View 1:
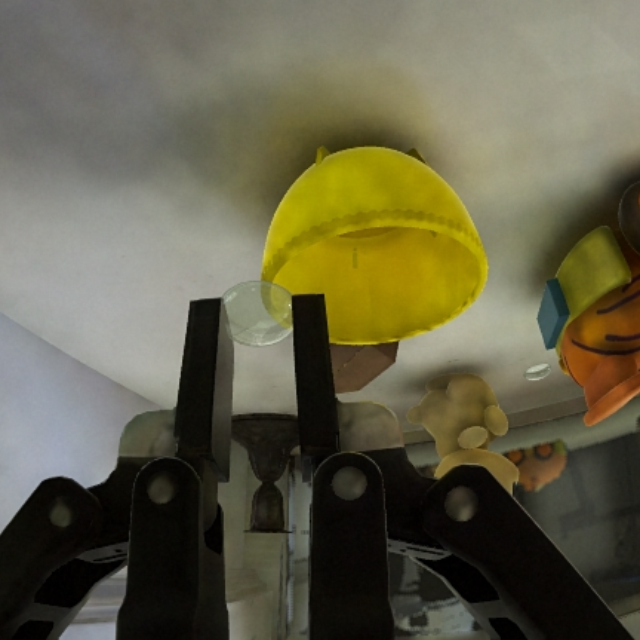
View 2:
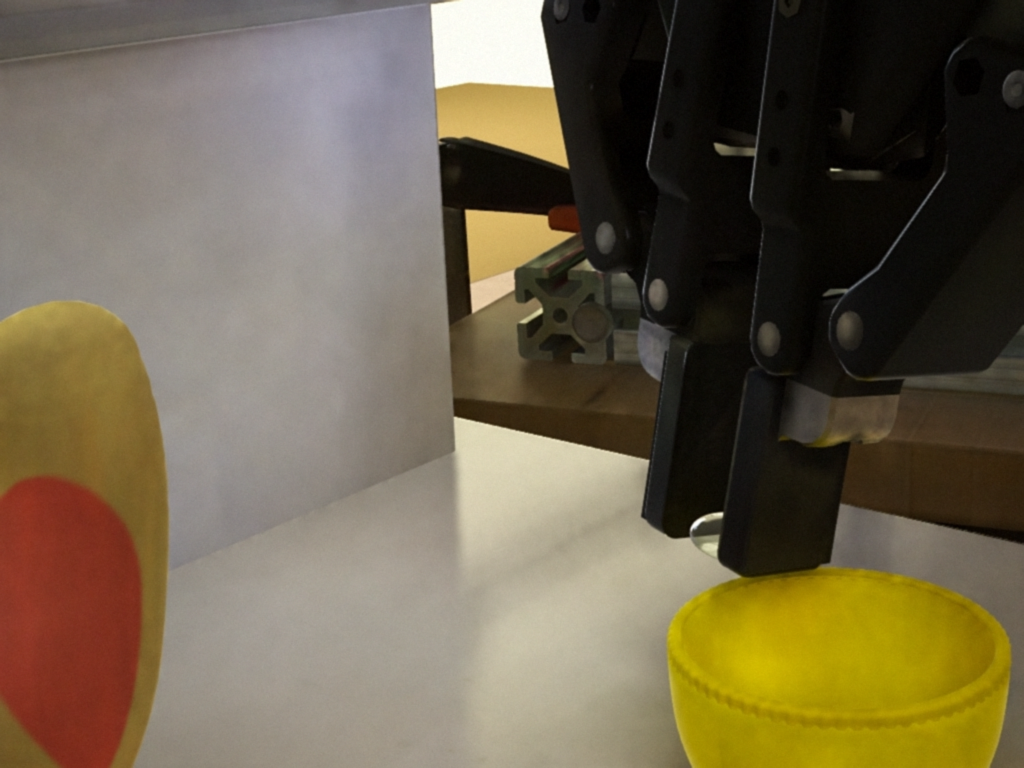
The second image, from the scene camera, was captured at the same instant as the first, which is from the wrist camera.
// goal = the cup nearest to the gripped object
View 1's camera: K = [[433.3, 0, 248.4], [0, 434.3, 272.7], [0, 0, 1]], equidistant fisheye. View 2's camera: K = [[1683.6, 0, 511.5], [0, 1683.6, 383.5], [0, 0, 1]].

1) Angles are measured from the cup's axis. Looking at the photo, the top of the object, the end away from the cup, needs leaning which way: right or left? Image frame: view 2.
left

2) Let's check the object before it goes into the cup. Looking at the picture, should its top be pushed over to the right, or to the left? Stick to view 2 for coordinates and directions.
Left

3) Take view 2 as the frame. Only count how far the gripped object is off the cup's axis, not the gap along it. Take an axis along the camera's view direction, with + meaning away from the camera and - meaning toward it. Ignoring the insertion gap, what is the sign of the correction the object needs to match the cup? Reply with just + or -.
-

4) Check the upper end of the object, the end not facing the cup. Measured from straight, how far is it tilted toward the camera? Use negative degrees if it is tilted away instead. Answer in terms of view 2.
-8°

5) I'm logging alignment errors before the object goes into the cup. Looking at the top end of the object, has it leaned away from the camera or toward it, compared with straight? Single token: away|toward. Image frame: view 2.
away

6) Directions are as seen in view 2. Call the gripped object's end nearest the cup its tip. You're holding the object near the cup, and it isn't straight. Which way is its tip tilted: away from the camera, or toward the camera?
toward

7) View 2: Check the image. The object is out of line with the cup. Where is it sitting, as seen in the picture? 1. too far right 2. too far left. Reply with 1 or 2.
2

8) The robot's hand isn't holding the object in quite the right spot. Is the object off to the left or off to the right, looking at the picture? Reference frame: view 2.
It's off to the left.
